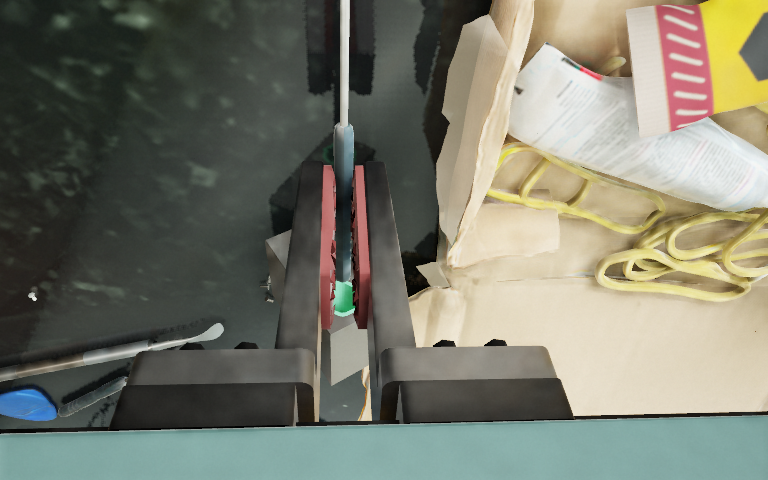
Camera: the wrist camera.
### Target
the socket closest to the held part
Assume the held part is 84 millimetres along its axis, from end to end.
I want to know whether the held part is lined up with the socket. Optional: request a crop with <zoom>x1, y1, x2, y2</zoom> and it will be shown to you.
<zoom>270, 190, 430, 350</zoom>
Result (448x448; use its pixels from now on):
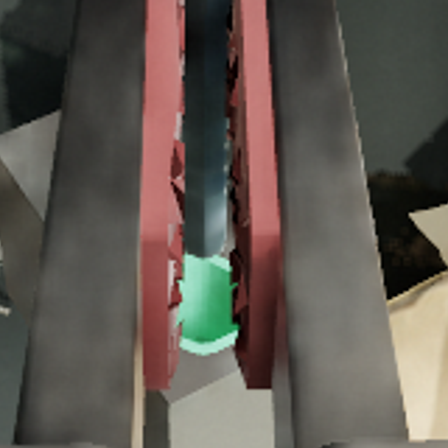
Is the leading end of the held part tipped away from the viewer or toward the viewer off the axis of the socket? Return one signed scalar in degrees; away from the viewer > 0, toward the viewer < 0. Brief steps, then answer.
If it were straight, the held part would be seen about 38° from end-on
It's seen about 43° from end-on
Its rear end leans 43 - 38 = 5° away from the viewer, so its leading end points toward the viewer
Final answer: -5
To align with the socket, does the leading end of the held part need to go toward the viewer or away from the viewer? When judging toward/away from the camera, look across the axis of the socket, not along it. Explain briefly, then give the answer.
Leading end at (203, 248), socket at (201, 301)
Gap along the axis ≈ 7.1 mm
Pushed straight in, it lands at (202, 289)
Its miss has a component of 11.6 px away from the viewer
Scale that way ≈ 7.61 px/mm
Offset = 11.6 / 7.61 = 1.5 mm
Final answer: toward
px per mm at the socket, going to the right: 9.4
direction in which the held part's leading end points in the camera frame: [-0.06, 0.72, 0.69]
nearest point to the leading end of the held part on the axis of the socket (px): (202, 260)
